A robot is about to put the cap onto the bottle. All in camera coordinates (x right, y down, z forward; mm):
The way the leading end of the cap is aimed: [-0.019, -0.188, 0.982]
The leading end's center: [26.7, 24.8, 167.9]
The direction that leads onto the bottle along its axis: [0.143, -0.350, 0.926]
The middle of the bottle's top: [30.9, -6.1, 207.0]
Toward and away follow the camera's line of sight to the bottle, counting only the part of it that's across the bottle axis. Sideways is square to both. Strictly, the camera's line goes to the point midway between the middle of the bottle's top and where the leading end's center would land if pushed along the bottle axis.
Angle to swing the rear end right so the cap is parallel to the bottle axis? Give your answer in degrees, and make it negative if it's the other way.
-10
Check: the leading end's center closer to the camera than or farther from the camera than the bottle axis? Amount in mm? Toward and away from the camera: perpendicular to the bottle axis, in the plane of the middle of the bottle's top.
15.2 mm farther
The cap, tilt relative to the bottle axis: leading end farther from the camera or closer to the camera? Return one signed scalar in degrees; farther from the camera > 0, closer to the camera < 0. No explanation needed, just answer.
9
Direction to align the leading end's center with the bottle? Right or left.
left
